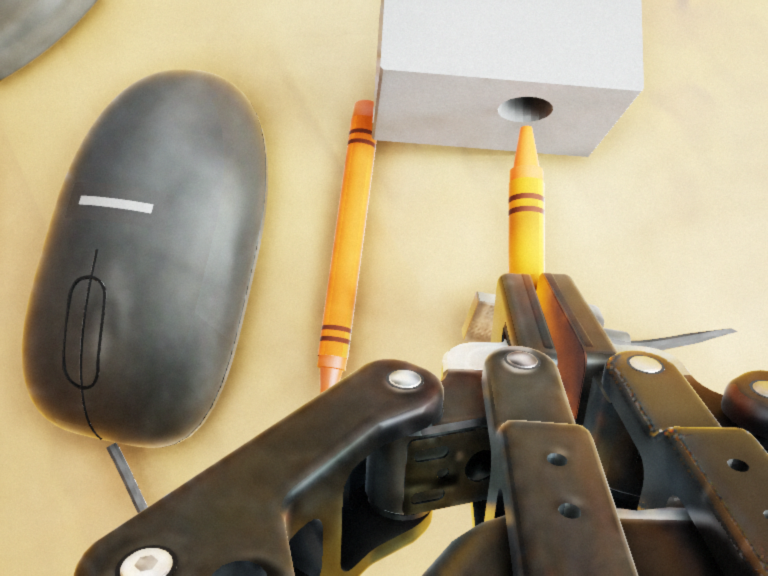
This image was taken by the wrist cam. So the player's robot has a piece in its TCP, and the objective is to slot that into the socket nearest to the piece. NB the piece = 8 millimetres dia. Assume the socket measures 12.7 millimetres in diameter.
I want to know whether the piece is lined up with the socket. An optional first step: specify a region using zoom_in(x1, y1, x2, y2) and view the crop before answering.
zoom_in(430, 40, 640, 250)
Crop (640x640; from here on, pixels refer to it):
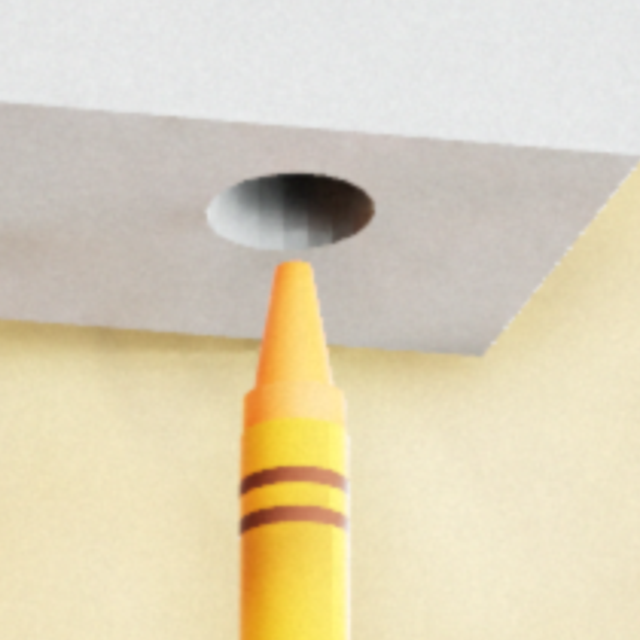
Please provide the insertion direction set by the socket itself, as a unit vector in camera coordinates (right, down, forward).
[0.05, -0.97, 0.24]
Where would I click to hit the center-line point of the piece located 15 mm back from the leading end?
x=293, y=450
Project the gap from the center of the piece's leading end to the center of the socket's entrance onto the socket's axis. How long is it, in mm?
5.1 mm
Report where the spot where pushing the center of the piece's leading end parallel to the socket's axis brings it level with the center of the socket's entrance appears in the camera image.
x=293, y=203
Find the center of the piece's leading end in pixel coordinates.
x=293, y=264
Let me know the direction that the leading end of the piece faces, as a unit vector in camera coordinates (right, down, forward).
[0.04, -0.97, 0.23]
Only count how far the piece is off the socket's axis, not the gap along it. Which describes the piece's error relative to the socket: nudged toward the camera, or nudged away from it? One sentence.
It's nudged toward the camera.
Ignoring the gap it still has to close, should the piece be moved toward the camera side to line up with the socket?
No
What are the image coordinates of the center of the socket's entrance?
x=290, y=212
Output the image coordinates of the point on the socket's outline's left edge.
x=206, y=215
